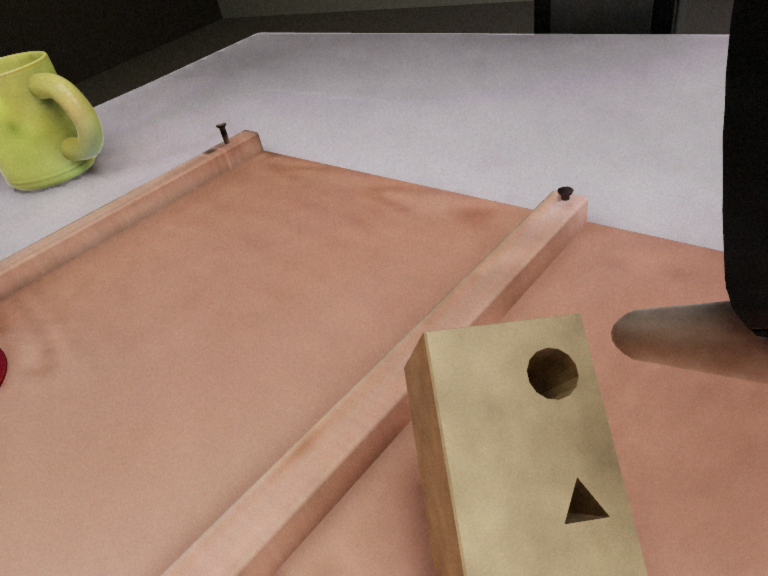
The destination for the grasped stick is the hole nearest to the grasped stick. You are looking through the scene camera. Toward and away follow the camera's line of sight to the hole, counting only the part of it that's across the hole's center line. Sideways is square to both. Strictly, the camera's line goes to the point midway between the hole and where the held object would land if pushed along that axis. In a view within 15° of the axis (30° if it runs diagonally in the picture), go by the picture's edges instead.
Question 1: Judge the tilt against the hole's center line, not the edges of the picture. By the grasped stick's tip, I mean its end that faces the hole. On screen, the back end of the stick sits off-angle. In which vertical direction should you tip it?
Up

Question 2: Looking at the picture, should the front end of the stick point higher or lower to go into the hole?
lower

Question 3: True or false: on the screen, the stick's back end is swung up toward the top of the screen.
False

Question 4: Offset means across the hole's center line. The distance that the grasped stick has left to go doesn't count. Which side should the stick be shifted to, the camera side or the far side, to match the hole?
The camera side, 2.6 mm.

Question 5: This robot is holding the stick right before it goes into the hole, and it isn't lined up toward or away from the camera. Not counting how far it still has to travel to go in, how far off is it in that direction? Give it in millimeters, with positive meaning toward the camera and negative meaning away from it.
-2.6 mm

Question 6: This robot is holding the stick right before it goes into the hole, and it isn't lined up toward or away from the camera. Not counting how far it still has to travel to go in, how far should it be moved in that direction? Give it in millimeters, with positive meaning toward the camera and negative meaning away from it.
+2.6 mm
